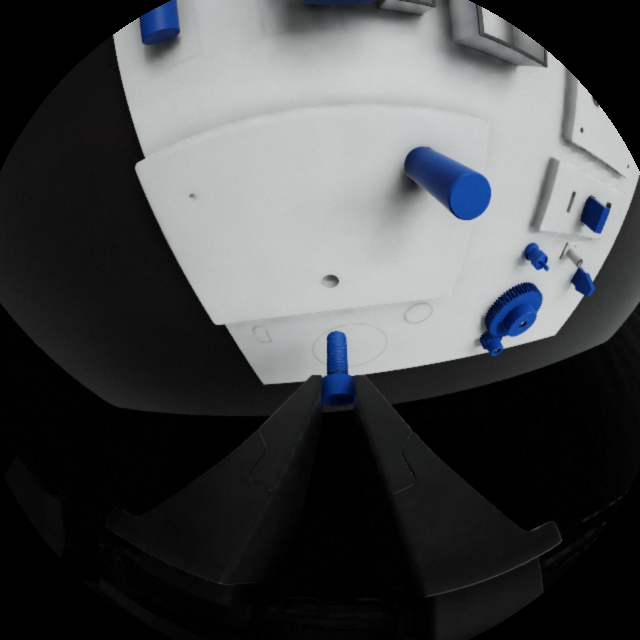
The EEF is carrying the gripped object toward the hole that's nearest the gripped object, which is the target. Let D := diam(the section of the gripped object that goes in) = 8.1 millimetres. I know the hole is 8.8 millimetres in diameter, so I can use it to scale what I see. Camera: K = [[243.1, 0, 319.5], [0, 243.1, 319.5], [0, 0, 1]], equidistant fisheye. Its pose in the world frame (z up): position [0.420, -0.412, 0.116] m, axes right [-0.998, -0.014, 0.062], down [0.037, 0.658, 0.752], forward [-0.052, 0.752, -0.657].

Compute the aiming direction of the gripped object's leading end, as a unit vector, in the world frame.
[-0.08, -0.01, -1.00]
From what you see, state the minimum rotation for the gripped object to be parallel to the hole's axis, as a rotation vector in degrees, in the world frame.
[1, -5, 0]
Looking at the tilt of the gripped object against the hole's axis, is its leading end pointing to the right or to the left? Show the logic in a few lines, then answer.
Leading end at (336, 337)
20 mm back along its center line: (337, 379)
If it were straight, that would be at (342, 379)
The difference has a component of 4.3 px to the left
At about 2.69 px/mm, that's 4.3 / 2.69 = 1.6 mm
Its back end leans asin(1.6 / 20) = 5° that way, so its leading end points to the right
=> Right
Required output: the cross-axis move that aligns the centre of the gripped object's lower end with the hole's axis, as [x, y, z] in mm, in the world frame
[-0.5, -0.1, 0.0]
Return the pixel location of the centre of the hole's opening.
(330, 281)
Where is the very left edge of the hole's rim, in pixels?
(321, 283)
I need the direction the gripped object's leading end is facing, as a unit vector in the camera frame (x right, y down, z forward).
[0.02, -0.76, 0.65]
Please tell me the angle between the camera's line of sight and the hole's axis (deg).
40°
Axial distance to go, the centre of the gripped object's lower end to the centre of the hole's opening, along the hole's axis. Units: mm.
35.6 mm
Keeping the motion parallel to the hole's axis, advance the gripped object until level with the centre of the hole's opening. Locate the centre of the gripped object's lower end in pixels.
(329, 282)
